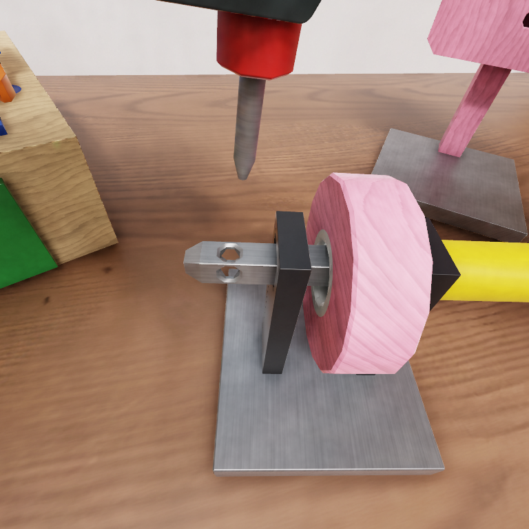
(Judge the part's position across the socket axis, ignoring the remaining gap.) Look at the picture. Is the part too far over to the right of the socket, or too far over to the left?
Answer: right

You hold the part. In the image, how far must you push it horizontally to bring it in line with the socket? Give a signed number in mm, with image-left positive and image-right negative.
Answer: +3.7 mm

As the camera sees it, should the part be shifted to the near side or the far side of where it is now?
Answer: the far side

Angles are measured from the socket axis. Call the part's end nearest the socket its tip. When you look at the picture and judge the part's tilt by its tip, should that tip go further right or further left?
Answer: The tip should go further right.

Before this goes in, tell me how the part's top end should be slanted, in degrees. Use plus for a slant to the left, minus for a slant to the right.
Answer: +4°

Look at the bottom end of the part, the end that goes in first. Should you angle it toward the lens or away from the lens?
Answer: toward
